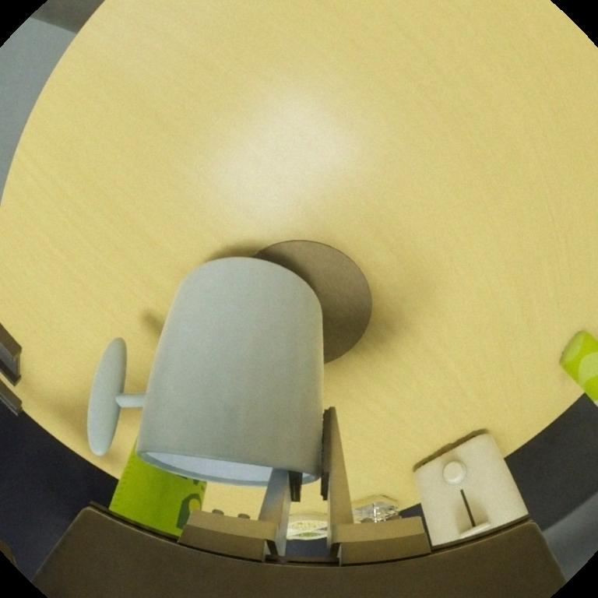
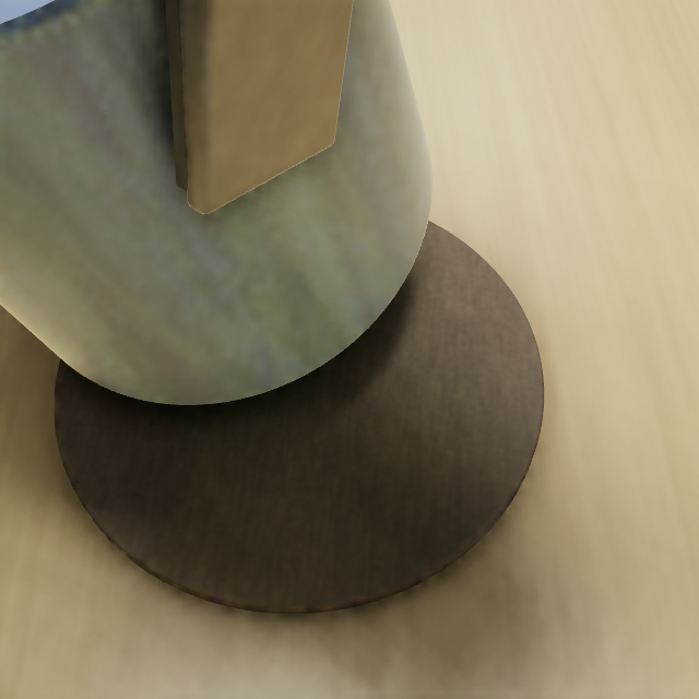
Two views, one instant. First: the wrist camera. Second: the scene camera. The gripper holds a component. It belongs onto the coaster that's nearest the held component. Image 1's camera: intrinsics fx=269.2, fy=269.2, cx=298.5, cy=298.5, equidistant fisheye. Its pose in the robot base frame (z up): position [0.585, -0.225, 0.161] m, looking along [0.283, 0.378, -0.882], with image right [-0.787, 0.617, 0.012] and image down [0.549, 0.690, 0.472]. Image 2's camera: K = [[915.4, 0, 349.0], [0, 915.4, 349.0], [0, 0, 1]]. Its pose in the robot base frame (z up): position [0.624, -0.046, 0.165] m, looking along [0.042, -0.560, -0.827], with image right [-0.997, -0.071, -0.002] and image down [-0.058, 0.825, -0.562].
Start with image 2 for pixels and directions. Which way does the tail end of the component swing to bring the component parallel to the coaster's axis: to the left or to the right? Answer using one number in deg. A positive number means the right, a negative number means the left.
12
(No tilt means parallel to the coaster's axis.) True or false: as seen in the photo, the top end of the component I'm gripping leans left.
True
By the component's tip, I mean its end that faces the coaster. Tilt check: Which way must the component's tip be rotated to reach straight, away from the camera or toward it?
The tip must be rotated 10° toward the camera.
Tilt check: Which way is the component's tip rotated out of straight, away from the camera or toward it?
The tip is rotated 10° away from the camera.
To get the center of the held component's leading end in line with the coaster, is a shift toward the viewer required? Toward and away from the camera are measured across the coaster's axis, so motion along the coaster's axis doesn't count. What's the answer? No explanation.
yes
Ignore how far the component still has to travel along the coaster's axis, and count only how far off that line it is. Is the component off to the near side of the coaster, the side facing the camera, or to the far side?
far
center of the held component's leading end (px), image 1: (247, 316)
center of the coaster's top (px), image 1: (299, 313)
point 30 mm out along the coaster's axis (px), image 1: (299, 340)
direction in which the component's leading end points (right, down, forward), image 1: [-0.01, -0.70, 0.72]
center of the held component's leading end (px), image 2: (218, 203)
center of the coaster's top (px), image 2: (300, 368)
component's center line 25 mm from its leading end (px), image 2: (175, 133)
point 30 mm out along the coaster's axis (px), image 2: (292, 278)
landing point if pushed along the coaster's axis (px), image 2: (228, 262)
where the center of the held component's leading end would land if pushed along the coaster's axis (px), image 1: (251, 301)
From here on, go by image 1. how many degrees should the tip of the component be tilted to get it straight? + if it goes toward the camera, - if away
-16°
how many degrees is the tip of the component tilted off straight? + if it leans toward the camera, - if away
+16°
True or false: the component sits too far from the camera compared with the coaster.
False
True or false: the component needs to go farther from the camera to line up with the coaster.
True
